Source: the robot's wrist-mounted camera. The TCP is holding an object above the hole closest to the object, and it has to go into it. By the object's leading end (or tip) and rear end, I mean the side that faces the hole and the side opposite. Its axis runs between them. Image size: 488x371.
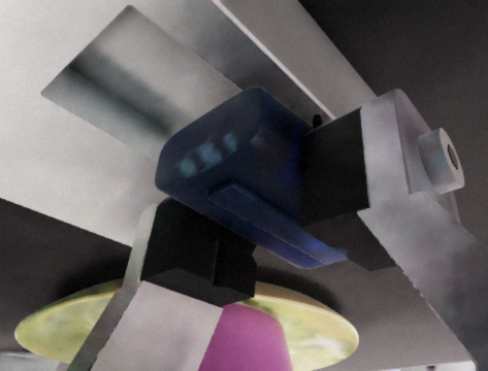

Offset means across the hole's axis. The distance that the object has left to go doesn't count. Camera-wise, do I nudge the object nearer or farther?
nearer
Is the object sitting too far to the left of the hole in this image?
No
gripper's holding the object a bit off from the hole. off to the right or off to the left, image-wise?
to the right
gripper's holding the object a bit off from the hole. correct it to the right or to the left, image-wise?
to the left
